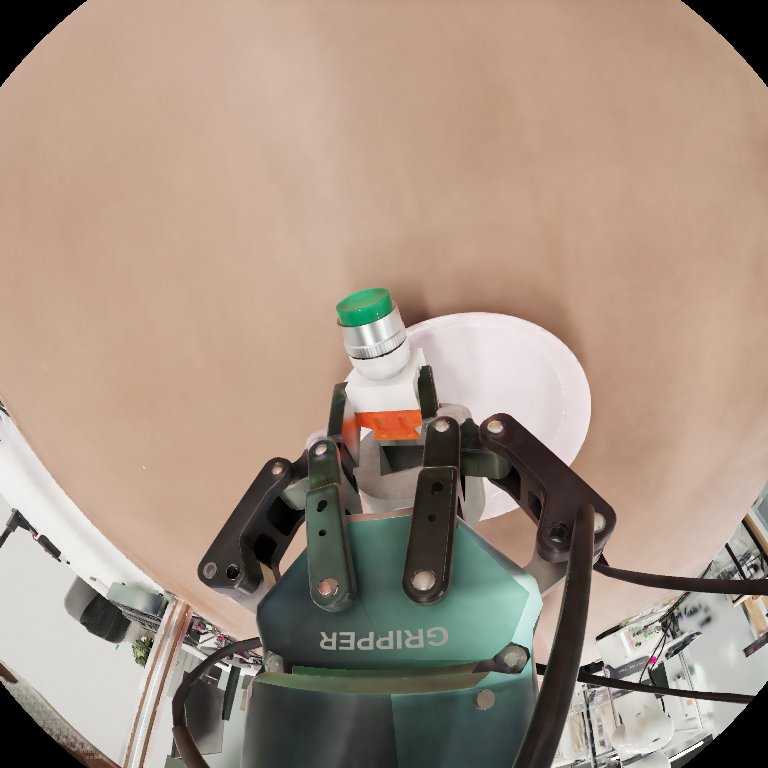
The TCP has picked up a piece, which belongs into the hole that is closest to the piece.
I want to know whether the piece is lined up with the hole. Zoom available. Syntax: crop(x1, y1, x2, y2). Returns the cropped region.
crop(220, 220, 500, 500)
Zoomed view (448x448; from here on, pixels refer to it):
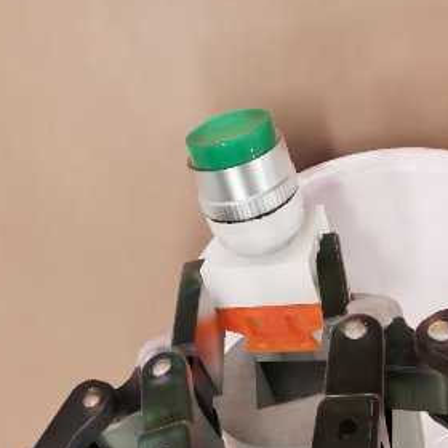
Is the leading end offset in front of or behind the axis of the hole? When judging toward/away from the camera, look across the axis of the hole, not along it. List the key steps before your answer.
Leading end at (302, 350), hole at (305, 366)
Gap along the axis ≈ 3.5 mm
Pushed straight in, it lands at (304, 357)
Its miss has a component of 9.1 px away from the viewer
Scale that way ≈ 1.88 px/mm
Offset = 9.1 / 1.88 = 4.8 mm
Final answer: Behind
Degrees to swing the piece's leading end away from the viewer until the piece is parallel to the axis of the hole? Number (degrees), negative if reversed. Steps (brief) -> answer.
If it were straight, the piece would be seen about 51° from end-on
It's seen about 46° from end-on
Its back end leans 51 - 46 = 5° toward the viewer, so its leading end points away from the viewer
Final answer: -5
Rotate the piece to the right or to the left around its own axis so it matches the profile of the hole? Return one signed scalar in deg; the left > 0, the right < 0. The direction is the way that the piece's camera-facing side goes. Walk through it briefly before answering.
Across its leading end, its midline runs from (260, 350) to (345, 348)
Matched to the hole, that would run from (259, 360) to (345, 338)
So it's rolled about 18° to the left
Final answer: -18
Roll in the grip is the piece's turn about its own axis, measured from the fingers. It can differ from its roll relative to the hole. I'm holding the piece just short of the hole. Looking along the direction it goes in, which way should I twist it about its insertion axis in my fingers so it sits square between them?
Counterclockwise
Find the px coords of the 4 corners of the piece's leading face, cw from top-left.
(263, 340), (347, 337), (343, 360), (257, 361)
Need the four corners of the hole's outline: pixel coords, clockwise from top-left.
(254, 352), (349, 326), (364, 381), (256, 409)
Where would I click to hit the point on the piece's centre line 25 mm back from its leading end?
(283, 295)
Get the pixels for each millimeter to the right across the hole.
3.0
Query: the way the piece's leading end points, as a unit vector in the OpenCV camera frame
[0.27, 0.78, 0.56]
